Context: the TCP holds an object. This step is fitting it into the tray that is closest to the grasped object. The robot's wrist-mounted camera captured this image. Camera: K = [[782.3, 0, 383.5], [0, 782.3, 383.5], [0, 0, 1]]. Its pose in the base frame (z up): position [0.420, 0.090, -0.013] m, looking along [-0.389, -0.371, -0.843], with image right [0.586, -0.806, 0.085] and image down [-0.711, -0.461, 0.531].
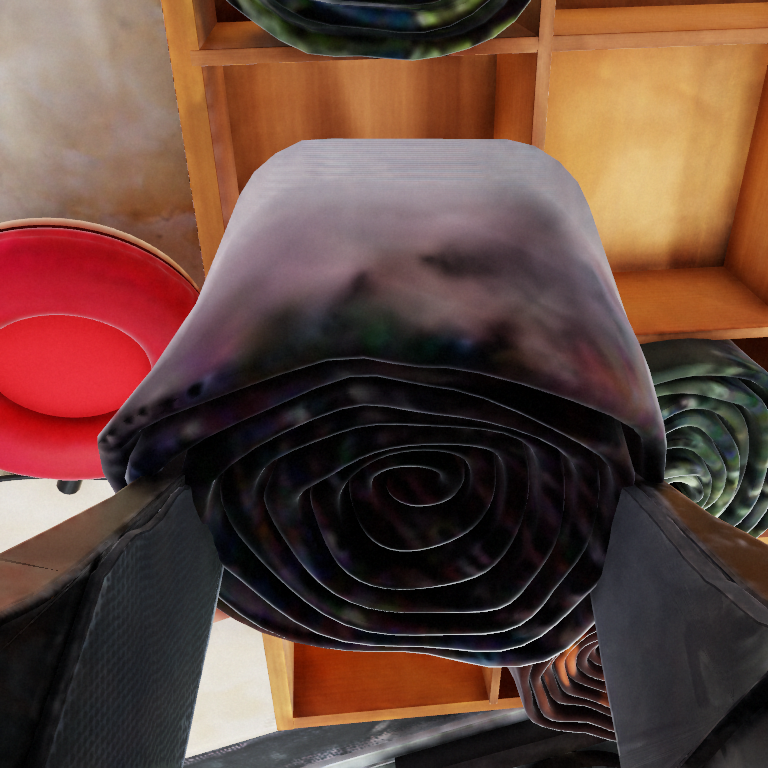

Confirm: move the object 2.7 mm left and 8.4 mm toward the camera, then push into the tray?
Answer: No. Swing the object's rear end 8.8° right and 6.8° toward the camera, pivoting on its leading end. Then make that move, and slide it straight in.
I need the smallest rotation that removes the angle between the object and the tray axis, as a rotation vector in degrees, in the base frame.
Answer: [1, 11, 0]
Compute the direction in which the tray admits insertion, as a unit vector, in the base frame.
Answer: [0.00, 0.00, -1.00]
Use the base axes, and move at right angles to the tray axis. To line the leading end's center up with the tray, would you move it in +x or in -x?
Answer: +x
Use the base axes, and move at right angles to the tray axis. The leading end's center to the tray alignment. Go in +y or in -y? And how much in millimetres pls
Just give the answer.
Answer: +y, 8.1 mm
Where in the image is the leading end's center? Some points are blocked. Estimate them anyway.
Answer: [408, 302]
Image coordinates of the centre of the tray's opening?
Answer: [377, 220]
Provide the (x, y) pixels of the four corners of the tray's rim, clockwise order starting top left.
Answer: [200, 64], [541, 50], [518, 343], [241, 361]
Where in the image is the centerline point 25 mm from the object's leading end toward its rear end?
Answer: [406, 369]
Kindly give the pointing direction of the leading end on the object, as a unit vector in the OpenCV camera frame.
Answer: [0.04, -0.65, 0.76]
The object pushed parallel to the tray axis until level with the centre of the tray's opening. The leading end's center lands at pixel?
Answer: [394, 246]
